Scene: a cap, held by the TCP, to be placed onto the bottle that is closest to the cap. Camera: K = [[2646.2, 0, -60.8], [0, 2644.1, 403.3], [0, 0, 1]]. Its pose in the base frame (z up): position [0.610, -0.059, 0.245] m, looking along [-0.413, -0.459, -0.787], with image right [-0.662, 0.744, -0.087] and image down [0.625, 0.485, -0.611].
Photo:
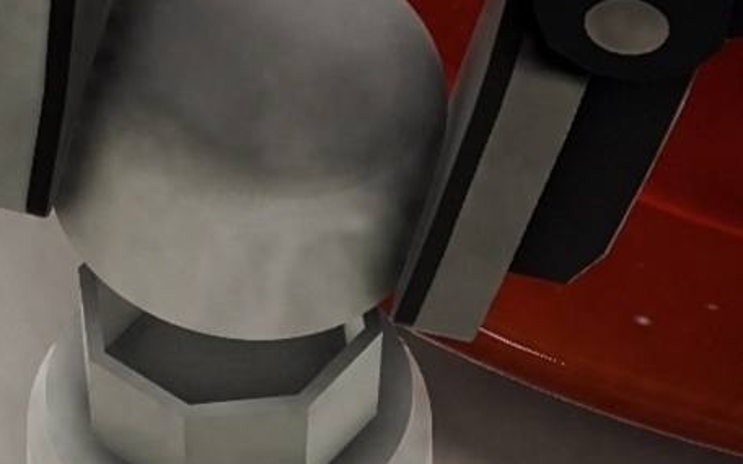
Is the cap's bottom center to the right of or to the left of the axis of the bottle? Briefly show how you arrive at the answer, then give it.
Bottom at (240,176), bottle at (227,298)
Gap along the axis ≈ 9.8 mm
Pushed straight on, it lands at (240,254)
Its miss has a component of 12.5 px right
Scale that way ≈ 11.81 px/mm
Offset = 12.5 / 11.81 = 1.1 mm
Answer: Right
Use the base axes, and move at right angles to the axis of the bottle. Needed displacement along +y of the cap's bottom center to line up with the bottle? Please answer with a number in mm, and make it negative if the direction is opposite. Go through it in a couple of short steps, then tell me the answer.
Move right ≈ -1.1 mm, along [-0.61, 0.79, 0.00]
Move to the far side ≈ -5.0 mm, along [-0.79, -0.61, 0.00]
y: -1.1 × 0.79 + -5.0 × -0.61 = 2.2 mm
Answer: 2.2
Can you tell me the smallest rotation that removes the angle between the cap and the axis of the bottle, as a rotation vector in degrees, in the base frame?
[11, 1, 0]
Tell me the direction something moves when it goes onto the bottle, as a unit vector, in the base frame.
[0.00, 0.00, -1.00]
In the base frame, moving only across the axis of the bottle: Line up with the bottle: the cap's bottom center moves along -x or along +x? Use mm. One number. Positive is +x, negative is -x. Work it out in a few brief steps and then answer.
Move right ≈ -1.1 mm, along [-0.61, 0.79, 0.00]
Move to the far side ≈ -5.0 mm, along [-0.79, -0.61, 0.00]
x: -1.1 × -0.61 + -5.0 × -0.79 = 4.6 mm
Answer: 4.6
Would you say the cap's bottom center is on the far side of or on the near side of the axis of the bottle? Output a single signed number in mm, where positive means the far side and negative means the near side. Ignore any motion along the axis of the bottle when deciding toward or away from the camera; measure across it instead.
5.0
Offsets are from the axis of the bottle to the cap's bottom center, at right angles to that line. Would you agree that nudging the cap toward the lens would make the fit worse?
No
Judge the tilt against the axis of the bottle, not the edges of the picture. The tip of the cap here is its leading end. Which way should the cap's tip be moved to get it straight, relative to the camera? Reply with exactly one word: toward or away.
toward
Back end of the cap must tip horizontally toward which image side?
Left
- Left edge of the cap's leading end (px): (46,160)
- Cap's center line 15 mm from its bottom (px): (270,62)
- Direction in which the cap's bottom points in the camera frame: [-0.06, 0.52, 0.85]
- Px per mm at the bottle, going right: 11.9
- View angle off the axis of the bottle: 40°
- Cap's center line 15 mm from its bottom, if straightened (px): (240,46)
